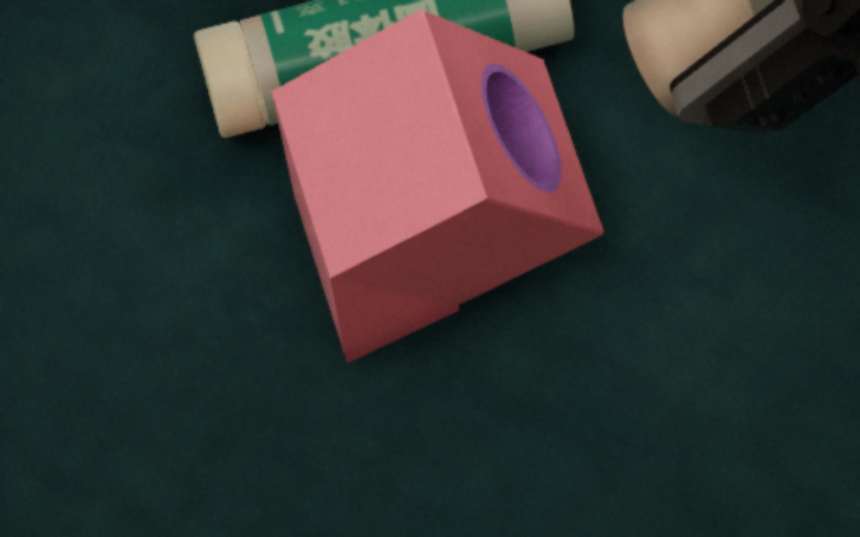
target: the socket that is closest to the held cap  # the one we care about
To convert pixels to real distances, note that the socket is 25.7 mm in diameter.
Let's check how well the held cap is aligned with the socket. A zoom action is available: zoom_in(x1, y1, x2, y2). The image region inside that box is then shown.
zoom_in(360, 0, 860, 500)
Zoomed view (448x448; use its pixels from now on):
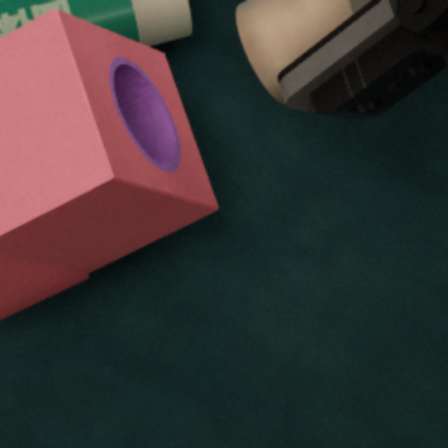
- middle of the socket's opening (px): (145, 114)
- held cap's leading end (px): (263, 54)
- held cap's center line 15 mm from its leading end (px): (321, 25)
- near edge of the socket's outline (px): (126, 124)
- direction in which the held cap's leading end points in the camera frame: [-0.83, 0.39, 0.40]
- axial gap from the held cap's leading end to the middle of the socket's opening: 30.4 mm
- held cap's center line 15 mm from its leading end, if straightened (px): (320, 24)
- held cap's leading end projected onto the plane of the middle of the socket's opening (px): (152, 111)

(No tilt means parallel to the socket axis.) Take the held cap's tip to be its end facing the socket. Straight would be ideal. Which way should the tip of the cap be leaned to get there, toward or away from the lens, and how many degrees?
Away from the lens, 2°

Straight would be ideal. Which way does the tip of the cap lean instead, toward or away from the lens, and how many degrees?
Toward the lens, 2°

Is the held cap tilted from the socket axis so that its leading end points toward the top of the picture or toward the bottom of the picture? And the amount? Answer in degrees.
1° up

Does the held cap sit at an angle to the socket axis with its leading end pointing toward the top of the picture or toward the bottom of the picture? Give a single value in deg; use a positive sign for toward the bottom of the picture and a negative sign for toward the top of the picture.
-1

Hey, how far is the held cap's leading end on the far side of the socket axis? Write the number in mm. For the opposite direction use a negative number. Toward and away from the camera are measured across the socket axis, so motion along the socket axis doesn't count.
4.8

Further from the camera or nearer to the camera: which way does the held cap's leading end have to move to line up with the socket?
nearer
